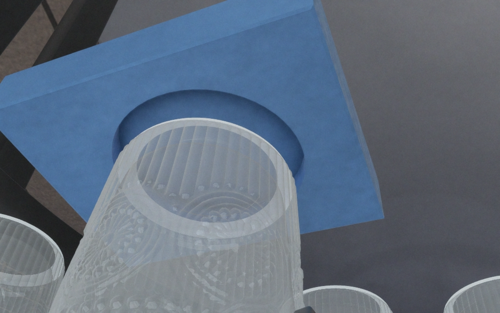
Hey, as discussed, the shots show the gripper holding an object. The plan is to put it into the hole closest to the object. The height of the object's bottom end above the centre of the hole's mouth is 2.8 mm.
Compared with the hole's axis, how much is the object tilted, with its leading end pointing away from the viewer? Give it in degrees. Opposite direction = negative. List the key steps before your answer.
If it were straight, the object would be seen about 47° from end-on
It's seen about 48° from end-on
Its tail end leans 48 - 47 = 1° away from the viewer, so its leading end points toward the viewer
So: -1
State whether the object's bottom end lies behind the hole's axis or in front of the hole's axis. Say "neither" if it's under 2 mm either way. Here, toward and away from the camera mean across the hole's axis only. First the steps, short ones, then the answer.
Leading end at (207, 178), hole at (208, 167)
Gap along the axis ≈ 2.8 mm
Pushed straight in, it lands at (207, 173)
Its miss has a component of 6.2 px away from the viewer
Scale that way ≈ 1.8 px/mm
Offset = 6.2 / 1.8 = 3.4 mm
So: Behind
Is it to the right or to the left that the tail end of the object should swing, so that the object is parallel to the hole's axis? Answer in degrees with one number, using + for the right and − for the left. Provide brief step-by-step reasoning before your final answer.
Leading end at (207, 178)
50 mm back along its center line: (186, 294)
If it were straight, that would be at (188, 294)
The difference has a component of 1.7 px to the left
At about 3.18 px/mm, that's 1.7 / 3.18 = 0.5 mm
Its tail end leans asin(0.5 / 50) = 1° that way, so its leading end points to the right
So: 1
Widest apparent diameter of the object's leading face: 167 px
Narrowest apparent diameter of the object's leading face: 112 px
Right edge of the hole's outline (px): (302, 182)
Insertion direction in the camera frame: [0.06, -0.70, 0.72]
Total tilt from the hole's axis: 1°
